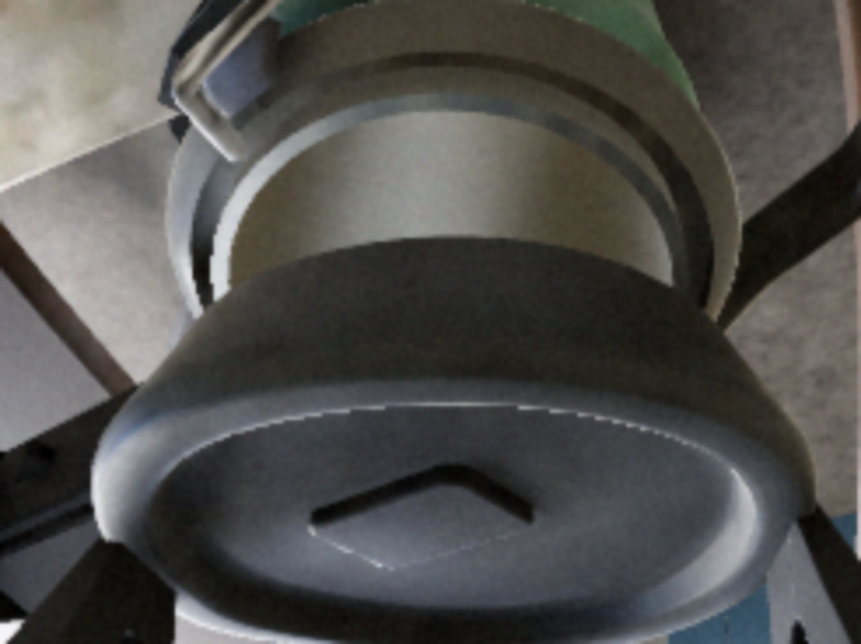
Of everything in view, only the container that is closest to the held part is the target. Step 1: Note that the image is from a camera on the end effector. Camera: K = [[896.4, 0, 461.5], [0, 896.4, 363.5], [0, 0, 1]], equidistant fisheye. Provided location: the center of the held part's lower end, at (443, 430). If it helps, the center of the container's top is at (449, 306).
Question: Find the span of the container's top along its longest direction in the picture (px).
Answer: 476 px
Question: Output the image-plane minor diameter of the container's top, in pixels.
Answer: 356 px
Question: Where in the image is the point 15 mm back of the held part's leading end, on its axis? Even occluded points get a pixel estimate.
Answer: (441, 535)
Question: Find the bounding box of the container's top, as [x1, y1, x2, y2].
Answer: [210, 97, 686, 453]
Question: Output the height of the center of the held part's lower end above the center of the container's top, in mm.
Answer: 19.6 mm
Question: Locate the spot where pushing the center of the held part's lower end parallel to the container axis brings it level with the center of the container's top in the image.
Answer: (448, 325)
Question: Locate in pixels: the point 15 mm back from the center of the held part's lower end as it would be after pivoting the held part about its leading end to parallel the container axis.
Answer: (439, 526)
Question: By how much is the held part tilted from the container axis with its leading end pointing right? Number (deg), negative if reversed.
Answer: -1
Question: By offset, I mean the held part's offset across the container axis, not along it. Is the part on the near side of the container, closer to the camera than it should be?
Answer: No
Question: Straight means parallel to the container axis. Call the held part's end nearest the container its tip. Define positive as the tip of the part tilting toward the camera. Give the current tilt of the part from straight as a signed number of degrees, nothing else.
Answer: 9
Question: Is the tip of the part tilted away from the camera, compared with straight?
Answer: No
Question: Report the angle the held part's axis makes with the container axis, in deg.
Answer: 9°
